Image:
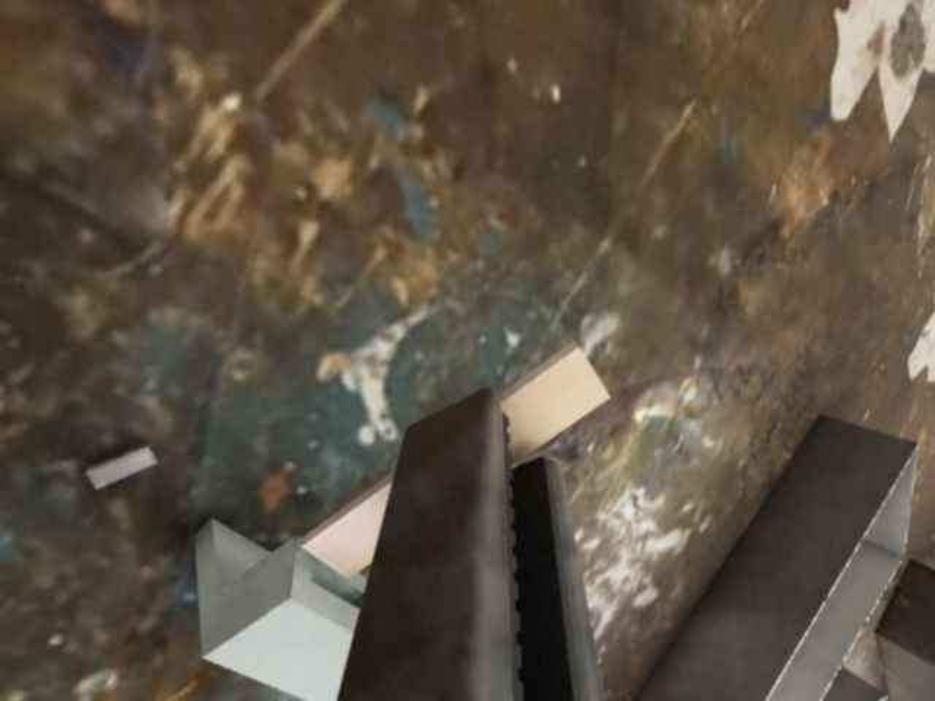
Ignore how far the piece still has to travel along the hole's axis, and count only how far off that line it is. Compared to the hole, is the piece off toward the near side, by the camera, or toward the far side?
Toward the near side, 4.6 mm.
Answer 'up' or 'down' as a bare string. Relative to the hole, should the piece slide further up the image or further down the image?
down
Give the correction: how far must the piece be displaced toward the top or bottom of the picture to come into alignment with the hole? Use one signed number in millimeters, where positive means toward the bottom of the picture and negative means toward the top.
+7.1 mm
